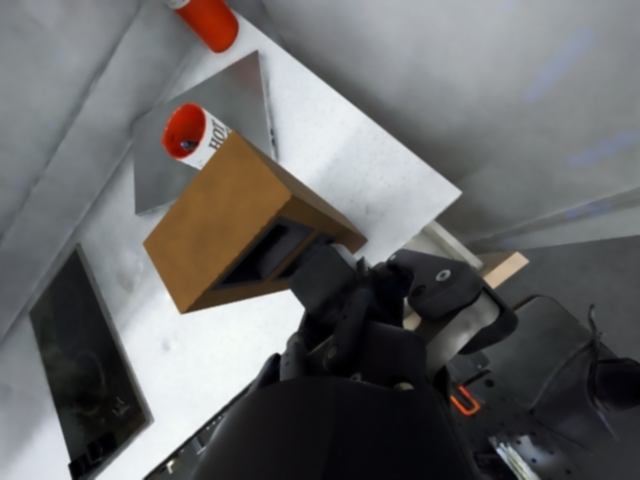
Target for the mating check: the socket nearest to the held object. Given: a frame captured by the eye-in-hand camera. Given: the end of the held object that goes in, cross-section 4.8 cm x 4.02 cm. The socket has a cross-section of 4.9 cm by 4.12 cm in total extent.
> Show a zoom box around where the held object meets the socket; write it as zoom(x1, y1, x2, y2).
zoom(250, 200, 380, 330)
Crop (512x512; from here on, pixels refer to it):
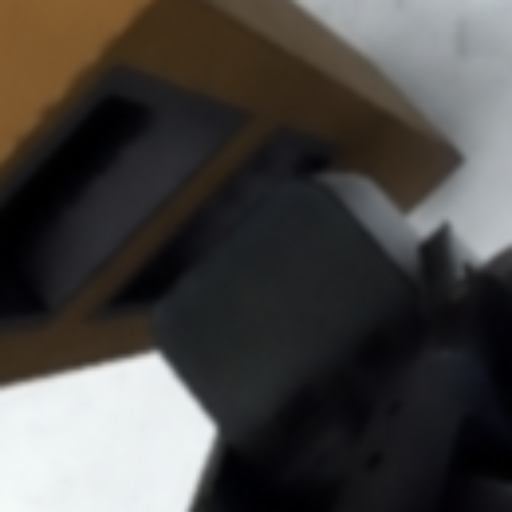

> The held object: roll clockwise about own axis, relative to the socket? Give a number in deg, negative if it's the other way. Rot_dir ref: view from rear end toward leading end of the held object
-2

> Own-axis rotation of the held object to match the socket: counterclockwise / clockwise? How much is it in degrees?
clockwise, 2 degrees

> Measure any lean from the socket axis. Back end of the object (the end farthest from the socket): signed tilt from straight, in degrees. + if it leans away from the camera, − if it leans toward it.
4°

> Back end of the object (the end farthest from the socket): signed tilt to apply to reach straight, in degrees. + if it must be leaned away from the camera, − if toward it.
-4°

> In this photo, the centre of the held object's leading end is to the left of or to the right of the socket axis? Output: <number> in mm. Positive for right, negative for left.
3.5

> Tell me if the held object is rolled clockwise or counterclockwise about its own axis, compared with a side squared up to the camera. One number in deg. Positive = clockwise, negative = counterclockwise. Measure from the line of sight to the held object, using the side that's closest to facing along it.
-18

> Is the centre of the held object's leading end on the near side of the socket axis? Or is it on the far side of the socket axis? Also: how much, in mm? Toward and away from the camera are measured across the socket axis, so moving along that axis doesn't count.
Unclear from this view: probably between 13.0 mm to the near side and 1.0 mm to the far side. A closer look or another angle would help.
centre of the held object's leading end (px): x=251, y=233
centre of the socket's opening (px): x=226, y=228
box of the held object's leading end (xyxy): [145, 169, 342, 306]
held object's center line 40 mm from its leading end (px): x=375, y=381
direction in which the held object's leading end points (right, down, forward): [-0.64, -0.74, 0.23]

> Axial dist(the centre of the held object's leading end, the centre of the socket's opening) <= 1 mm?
no
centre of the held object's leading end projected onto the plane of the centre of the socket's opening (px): x=232, y=210
